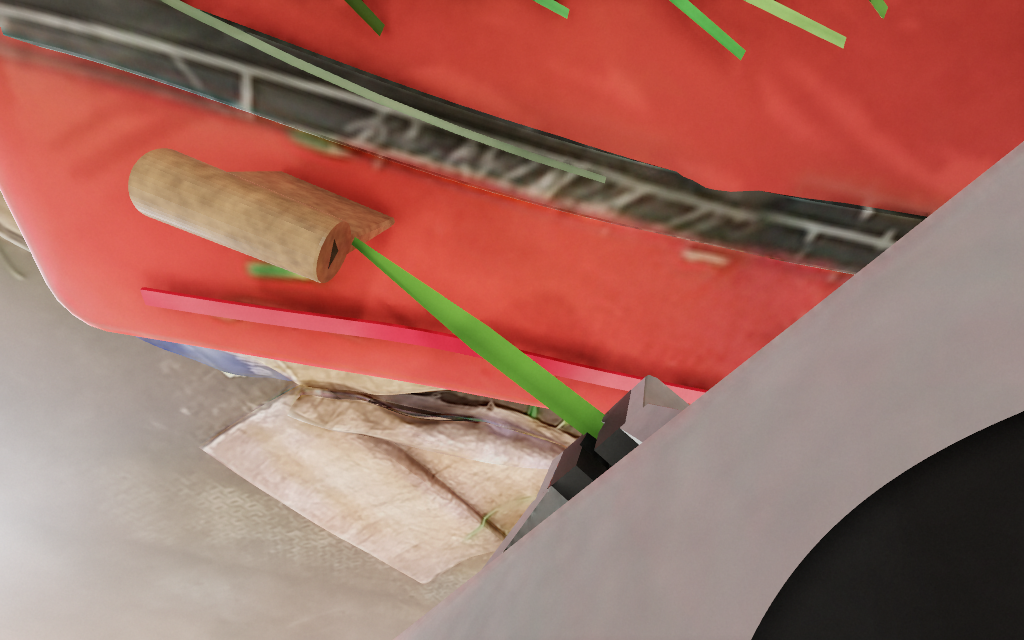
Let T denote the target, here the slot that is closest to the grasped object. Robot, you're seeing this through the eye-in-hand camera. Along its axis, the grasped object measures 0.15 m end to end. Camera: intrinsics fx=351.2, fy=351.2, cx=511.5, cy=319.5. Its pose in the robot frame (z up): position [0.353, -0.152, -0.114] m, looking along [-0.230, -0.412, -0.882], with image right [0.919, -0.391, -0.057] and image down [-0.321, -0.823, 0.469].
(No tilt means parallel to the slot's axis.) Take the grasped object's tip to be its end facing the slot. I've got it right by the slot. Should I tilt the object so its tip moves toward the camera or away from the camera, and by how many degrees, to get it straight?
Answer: Tip toward the camera, 7°

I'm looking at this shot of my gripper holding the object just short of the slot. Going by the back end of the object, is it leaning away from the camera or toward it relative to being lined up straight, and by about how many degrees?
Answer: Toward the camera, 7°

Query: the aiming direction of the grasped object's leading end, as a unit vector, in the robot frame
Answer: [-0.53, 0.81, -0.23]

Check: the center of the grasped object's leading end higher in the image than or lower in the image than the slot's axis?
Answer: higher

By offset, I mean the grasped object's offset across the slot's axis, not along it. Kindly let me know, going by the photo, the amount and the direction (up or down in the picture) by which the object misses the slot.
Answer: Up, 4.3 mm

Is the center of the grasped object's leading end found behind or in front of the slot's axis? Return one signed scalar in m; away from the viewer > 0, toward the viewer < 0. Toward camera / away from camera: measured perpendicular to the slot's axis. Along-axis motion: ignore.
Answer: 0.0022

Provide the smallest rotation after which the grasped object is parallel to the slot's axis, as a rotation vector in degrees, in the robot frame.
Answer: [9, 9, 11]

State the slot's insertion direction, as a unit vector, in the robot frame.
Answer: [-0.70, 0.72, 0.00]

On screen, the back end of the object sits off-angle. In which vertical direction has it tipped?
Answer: Down

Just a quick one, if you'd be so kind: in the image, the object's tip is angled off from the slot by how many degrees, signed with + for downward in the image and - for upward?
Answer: -15°
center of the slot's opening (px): (334, 252)
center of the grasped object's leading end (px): (353, 240)
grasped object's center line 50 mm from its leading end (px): (523, 369)
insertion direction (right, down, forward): [-0.92, -0.37, -0.14]
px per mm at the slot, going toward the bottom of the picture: 4.4
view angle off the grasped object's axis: 64°
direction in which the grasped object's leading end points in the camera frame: [-0.80, -0.61, -0.01]
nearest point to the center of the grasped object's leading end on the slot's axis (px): (343, 256)
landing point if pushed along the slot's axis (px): (345, 236)
